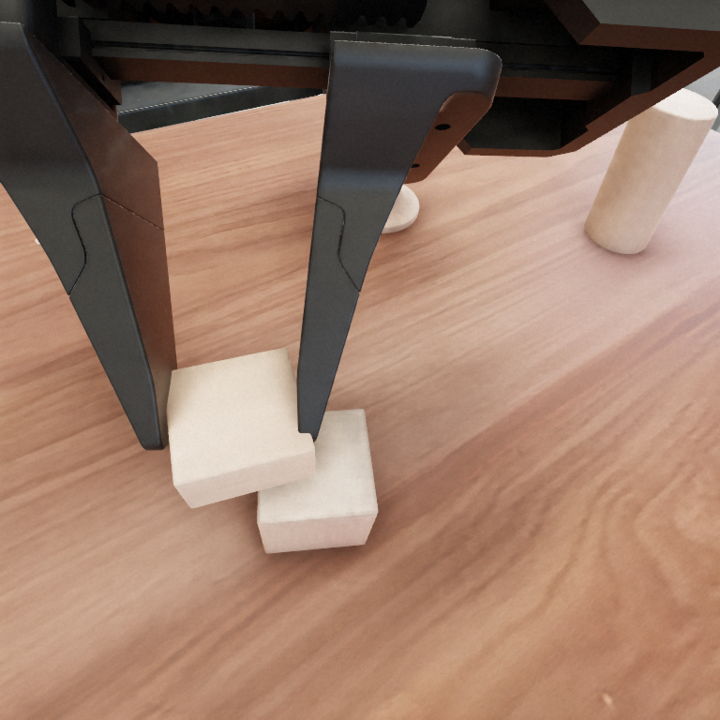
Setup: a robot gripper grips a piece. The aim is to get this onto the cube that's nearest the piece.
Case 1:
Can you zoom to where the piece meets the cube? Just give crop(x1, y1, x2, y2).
crop(70, 240, 490, 660)
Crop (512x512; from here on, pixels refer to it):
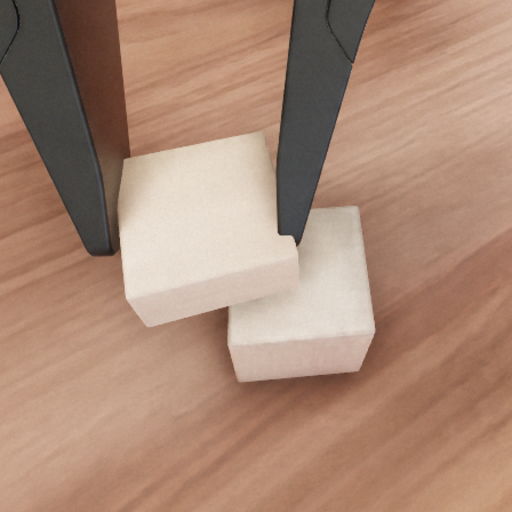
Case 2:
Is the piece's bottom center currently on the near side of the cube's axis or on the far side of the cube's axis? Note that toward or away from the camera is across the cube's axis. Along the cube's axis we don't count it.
far side
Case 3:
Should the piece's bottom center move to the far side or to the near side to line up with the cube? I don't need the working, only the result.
near side
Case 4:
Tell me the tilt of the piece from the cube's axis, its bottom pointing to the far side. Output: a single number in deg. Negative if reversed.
1
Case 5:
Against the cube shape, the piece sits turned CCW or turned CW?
CCW
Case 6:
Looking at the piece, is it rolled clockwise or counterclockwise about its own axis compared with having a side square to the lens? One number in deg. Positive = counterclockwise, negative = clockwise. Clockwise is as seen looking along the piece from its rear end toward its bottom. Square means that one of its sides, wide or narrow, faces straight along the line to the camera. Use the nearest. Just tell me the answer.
-4
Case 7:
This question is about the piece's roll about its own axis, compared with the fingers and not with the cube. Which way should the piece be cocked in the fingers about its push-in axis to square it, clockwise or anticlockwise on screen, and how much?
clockwise, 13°
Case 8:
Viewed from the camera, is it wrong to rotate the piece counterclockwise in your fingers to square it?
Yes
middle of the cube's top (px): (299, 268)
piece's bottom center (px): (212, 242)
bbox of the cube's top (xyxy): [226, 203, 376, 346]
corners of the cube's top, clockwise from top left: (229, 210), (359, 203), (376, 333), (226, 346)
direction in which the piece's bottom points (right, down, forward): [-0.08, 0.58, 0.81]
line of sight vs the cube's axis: 24°
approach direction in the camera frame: [-0.08, 0.59, 0.80]
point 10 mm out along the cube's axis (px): (299, 247)
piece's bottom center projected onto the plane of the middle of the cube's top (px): (214, 250)
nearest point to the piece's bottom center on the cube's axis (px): (299, 260)
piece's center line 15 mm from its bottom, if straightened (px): (202, 204)
